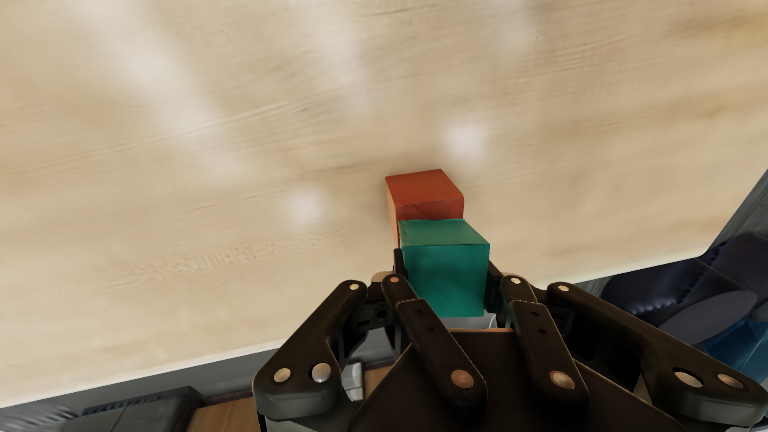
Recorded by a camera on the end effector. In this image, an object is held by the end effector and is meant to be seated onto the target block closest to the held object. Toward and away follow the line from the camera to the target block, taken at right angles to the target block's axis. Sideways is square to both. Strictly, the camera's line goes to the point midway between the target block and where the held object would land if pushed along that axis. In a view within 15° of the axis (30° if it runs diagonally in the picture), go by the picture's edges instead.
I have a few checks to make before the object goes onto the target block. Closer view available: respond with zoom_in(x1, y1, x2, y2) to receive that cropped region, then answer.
zoom_in(340, 150, 510, 320)
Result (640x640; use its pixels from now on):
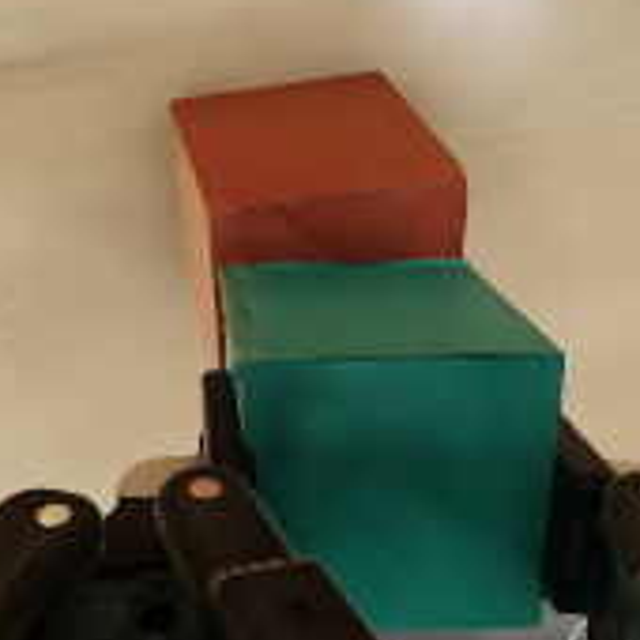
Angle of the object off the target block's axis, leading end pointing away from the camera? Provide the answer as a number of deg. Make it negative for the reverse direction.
19
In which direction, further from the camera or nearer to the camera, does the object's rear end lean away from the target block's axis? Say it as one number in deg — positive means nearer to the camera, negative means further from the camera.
19
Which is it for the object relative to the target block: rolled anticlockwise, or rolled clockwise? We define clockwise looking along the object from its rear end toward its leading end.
Clockwise
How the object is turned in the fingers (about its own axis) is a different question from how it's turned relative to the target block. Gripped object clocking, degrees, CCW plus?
+2°
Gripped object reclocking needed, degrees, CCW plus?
-2°
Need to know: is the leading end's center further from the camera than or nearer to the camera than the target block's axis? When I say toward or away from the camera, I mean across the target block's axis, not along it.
Further
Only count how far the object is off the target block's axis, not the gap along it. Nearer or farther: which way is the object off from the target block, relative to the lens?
Farther
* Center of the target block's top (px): (339, 301)
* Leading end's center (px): (342, 374)
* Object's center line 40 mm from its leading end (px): (388, 481)
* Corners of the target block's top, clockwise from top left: (206, 212), (472, 172), (453, 377), (223, 415)
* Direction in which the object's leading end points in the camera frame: [0.01, -0.26, 0.96]
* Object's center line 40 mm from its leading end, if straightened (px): (416, 544)
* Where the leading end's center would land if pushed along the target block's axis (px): (321, 329)
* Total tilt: 19 degrees
